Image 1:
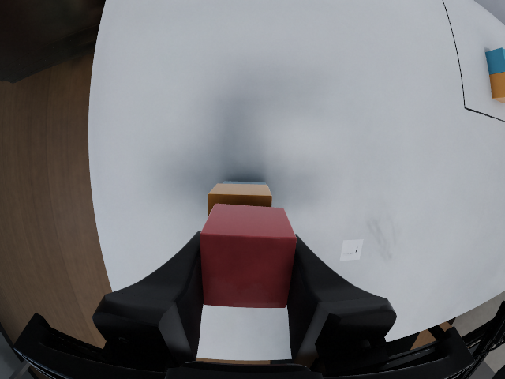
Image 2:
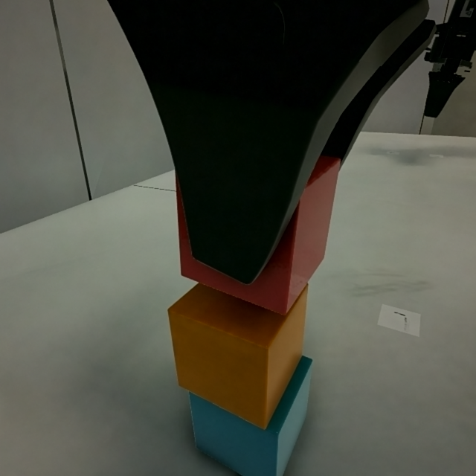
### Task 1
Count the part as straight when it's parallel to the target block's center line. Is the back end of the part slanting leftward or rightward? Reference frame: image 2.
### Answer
It slants rightward.
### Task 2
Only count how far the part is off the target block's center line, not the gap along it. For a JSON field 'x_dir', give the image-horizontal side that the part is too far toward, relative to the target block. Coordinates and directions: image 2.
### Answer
right
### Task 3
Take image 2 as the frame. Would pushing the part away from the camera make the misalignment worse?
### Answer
Yes
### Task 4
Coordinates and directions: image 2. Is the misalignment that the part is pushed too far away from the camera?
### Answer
Yes
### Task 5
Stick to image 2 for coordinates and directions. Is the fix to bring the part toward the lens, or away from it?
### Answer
Toward the lens, 3.5 mm.
